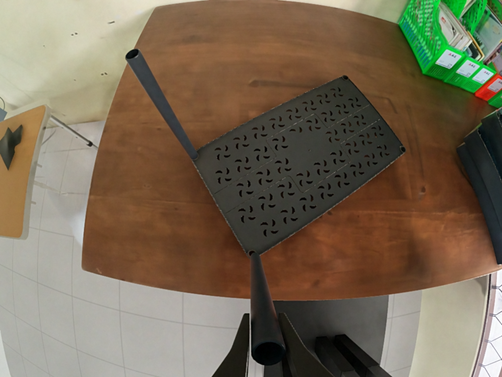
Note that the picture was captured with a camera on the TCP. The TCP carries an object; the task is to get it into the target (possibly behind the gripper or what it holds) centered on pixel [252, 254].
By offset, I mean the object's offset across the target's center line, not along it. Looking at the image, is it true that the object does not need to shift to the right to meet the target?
Yes
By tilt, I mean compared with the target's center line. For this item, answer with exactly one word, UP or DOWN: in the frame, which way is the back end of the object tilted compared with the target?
DOWN
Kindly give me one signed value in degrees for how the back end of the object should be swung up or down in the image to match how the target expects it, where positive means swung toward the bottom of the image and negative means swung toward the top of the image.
-7°
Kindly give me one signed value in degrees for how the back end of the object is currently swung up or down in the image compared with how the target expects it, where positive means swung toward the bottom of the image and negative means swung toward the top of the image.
+7°
